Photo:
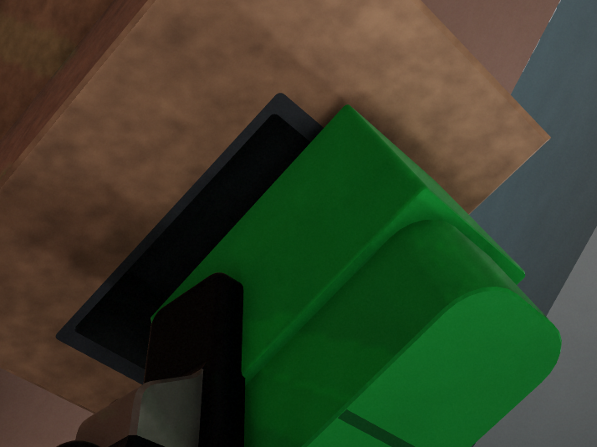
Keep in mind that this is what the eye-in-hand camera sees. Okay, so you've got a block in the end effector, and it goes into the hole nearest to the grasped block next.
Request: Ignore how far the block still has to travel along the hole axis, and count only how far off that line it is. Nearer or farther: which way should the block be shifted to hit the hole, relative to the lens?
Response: Farther

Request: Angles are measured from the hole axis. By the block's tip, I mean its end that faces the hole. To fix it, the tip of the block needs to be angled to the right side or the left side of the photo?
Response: It needs to be angled to the right side.

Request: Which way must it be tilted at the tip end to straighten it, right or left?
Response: right

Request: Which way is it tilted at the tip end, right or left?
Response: left

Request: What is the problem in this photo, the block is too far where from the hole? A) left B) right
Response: B

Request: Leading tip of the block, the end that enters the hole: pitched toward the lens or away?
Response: Toward the lens

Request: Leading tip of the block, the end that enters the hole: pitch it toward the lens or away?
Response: Away

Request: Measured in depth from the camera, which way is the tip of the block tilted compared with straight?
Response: Toward the camera
